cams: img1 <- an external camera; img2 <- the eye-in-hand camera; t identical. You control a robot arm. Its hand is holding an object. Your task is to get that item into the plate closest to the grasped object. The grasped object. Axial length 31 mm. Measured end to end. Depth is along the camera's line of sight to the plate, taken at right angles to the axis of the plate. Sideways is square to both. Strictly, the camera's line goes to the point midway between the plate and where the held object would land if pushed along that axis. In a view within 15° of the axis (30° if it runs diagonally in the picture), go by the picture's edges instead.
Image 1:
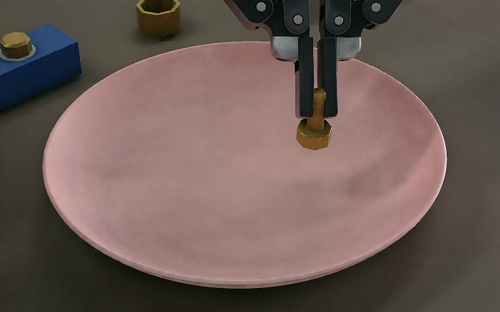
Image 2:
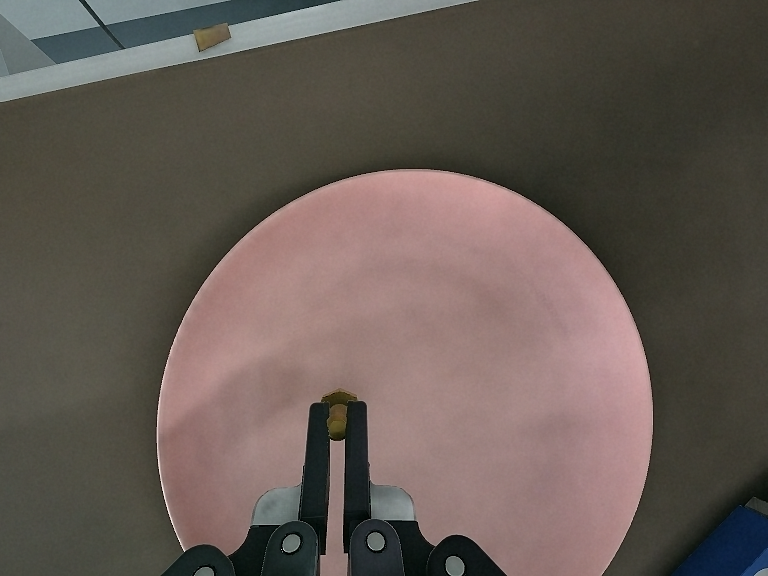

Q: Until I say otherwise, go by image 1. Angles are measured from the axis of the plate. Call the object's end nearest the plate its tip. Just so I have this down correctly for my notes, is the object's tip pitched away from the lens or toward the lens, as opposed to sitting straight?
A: Away
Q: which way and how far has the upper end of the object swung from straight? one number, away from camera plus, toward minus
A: -4°
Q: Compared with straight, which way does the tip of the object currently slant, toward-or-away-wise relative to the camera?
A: Away from the camera
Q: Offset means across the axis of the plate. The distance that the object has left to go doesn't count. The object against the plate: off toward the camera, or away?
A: toward the camera
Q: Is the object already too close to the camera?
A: Yes
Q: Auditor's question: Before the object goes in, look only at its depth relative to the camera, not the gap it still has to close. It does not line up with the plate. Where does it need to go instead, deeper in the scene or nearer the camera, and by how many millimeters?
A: Deeper in the scene, 1.0 mm
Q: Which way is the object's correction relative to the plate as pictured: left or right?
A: Left
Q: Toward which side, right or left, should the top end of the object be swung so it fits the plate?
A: left
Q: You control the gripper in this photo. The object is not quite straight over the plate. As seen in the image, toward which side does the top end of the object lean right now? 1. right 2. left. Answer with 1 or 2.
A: 1
